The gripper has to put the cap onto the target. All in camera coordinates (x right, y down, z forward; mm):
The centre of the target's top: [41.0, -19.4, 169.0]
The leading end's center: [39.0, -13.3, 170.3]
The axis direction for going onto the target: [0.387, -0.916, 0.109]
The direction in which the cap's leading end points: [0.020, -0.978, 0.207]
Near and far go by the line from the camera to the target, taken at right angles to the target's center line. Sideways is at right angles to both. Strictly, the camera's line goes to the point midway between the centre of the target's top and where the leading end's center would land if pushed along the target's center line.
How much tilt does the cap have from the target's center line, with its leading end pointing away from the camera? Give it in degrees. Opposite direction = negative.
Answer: 2

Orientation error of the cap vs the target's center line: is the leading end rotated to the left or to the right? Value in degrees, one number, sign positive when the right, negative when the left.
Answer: -22

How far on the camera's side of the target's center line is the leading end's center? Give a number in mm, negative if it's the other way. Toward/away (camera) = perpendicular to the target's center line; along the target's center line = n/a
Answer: -2.1
